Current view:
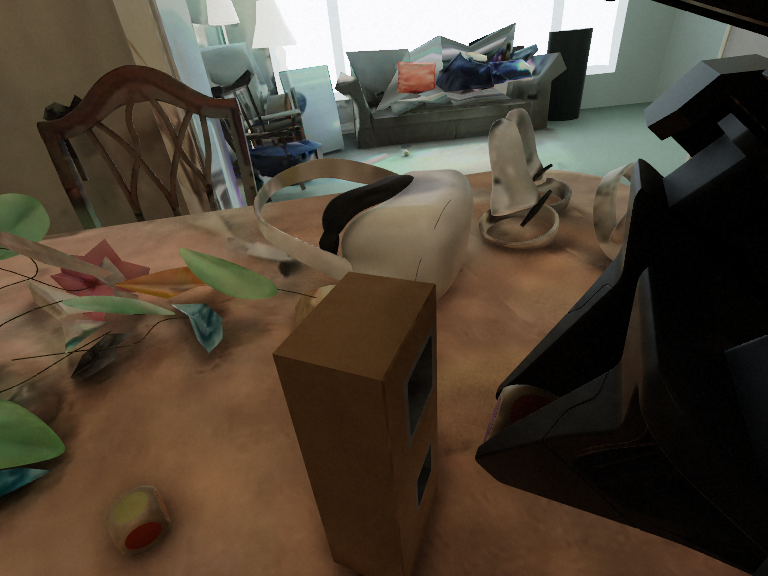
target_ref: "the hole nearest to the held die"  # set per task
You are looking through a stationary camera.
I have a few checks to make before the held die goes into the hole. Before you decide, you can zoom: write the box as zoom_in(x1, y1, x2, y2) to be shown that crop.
zoom_in(270, 260, 550, 540)
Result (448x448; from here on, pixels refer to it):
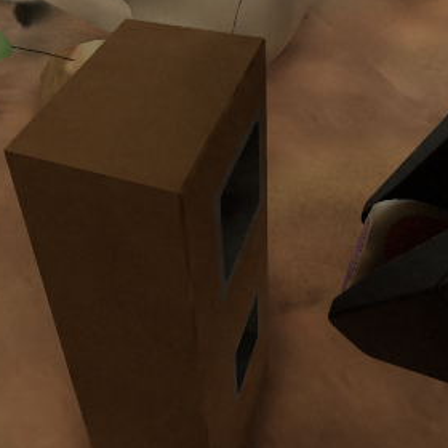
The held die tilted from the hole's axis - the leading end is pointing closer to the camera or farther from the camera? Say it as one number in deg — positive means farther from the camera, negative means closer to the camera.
-7
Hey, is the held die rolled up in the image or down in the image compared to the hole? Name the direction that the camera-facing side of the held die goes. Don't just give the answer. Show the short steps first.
Across its leading end, its midline runs from (339, 304) to (369, 208)
Matched to the hole, that would run from (342, 298) to (366, 215)
So it's rolled about 14° down in the image
=> Down
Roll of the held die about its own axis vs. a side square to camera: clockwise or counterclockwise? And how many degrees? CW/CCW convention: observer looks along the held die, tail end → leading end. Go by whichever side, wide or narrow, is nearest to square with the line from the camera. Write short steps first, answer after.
Across its leading end, its midline runs from (339, 304) to (369, 208)
Square to the camera, that would run from (336, 307) to (373, 202)
So it's rolled about 27° clockwise
=> Clockwise, 27°
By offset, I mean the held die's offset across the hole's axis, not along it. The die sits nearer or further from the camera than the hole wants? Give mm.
Nearer, 12.5 mm.
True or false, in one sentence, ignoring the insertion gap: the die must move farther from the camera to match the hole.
True, it must move farther from the camera.
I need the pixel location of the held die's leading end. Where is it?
(355, 254)
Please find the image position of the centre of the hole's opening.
(242, 199)
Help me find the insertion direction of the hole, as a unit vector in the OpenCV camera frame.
[-0.92, -0.14, 0.36]
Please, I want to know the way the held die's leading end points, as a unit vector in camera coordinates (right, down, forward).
[-0.90, -0.33, 0.28]
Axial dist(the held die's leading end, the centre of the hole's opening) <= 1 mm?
No
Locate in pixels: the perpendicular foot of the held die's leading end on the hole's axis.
(363, 228)
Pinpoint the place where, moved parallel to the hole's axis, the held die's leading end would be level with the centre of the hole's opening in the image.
(223, 220)
